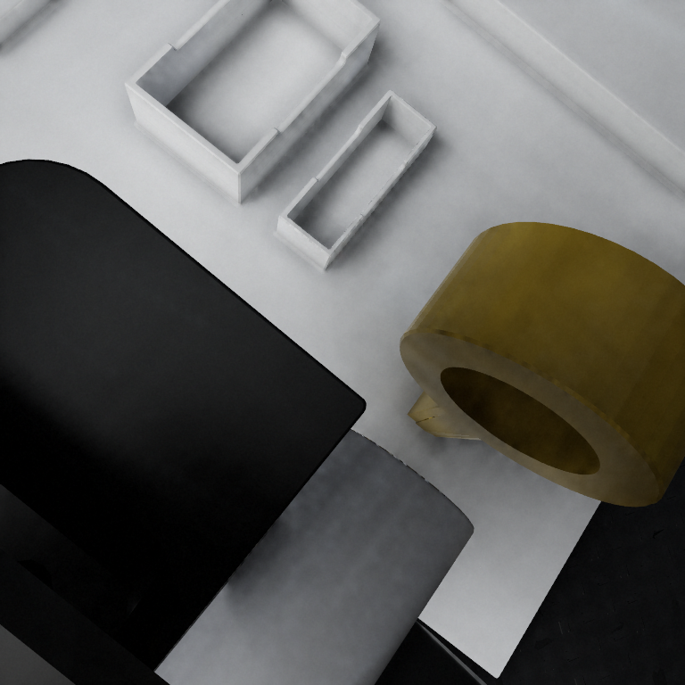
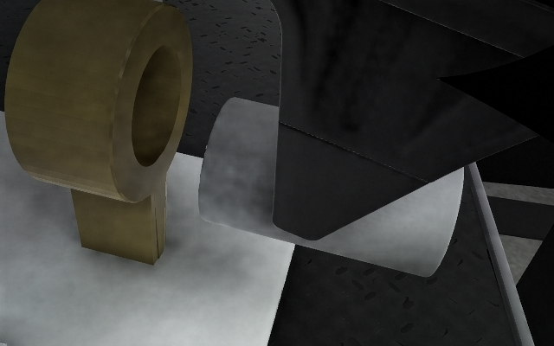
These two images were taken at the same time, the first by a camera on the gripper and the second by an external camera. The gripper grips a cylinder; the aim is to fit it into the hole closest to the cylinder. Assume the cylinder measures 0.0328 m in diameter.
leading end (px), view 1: [403, 474]
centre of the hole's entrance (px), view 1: [514, 421]
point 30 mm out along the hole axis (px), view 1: [428, 553]
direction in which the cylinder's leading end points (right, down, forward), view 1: [0.60, -0.76, 0.24]
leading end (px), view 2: [217, 158]
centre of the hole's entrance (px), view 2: [158, 106]
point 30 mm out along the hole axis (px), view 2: [263, 130]
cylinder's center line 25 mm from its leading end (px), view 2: [310, 181]
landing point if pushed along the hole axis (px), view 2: [142, 141]
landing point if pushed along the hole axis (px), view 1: [461, 389]
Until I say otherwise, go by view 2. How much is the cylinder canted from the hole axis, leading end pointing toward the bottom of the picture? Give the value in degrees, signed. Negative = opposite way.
0
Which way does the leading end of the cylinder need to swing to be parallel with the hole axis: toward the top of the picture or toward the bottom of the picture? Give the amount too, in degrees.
0 deg
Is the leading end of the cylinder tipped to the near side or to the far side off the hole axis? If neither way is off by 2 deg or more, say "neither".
neither
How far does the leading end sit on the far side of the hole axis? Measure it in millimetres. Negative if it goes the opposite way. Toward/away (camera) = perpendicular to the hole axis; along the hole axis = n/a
-6.2
